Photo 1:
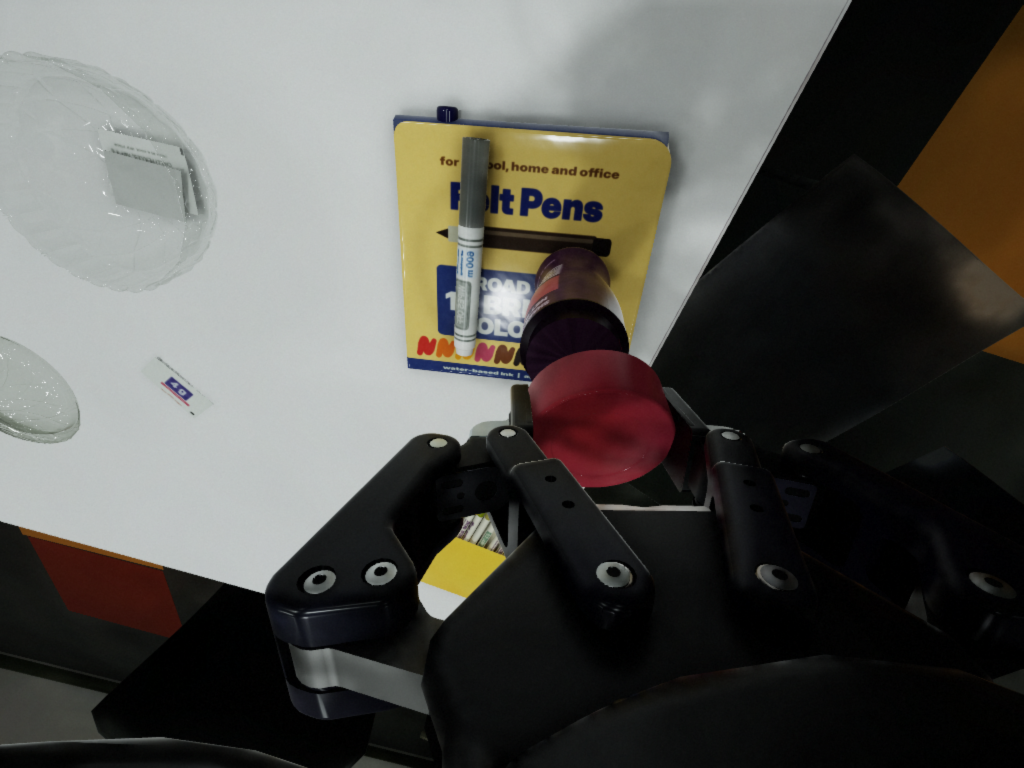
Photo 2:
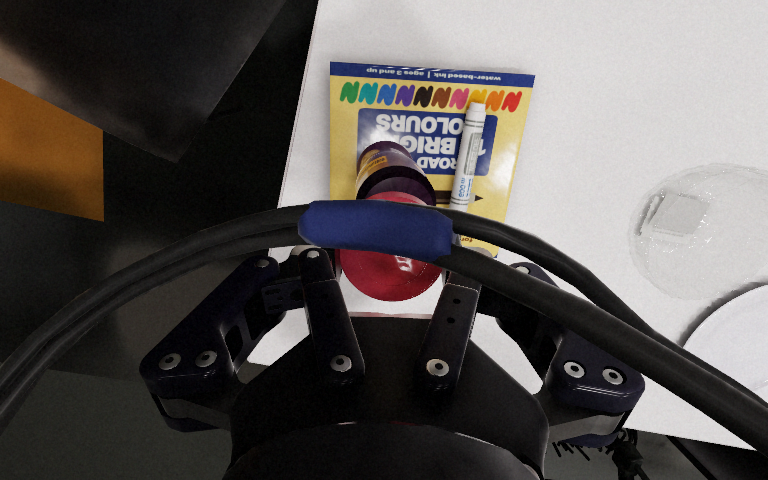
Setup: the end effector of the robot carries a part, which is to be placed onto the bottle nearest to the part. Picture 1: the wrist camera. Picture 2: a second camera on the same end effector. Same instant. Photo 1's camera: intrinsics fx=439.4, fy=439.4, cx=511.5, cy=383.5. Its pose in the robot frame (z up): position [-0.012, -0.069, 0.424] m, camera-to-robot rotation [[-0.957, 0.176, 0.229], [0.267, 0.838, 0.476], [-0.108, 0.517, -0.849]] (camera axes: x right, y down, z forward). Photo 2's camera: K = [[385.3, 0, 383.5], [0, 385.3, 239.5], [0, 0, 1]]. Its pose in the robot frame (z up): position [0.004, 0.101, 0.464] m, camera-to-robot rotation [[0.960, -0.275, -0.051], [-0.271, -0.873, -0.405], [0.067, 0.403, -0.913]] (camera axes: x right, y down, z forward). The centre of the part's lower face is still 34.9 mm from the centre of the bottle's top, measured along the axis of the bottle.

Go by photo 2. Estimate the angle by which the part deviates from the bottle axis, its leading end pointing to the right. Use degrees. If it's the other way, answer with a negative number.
3
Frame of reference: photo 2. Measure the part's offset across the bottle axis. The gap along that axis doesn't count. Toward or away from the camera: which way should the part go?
Toward the camera
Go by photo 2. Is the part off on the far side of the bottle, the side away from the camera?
Yes
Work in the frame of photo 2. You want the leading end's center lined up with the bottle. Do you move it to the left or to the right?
right
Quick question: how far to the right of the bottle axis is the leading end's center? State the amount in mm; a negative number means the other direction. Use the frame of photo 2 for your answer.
-6.6
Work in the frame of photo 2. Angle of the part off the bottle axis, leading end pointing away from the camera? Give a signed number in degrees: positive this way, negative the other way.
11
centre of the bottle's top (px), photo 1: [573, 362]
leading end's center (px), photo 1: [592, 403]
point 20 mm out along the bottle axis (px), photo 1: [574, 386]
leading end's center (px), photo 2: [392, 240]
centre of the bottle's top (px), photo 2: [397, 212]
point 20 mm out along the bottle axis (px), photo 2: [401, 225]
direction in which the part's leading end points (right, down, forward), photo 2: [0.02, -0.23, 0.97]
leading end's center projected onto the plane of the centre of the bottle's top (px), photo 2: [387, 216]
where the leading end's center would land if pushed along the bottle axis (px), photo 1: [588, 358]
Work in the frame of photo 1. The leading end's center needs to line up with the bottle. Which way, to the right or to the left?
left
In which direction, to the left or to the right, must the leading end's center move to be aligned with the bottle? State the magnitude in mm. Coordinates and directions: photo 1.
6.5 mm left
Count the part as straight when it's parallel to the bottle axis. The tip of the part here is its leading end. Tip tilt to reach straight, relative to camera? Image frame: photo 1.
11° away from the camera.
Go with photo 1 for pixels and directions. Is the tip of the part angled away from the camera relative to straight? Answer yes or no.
no
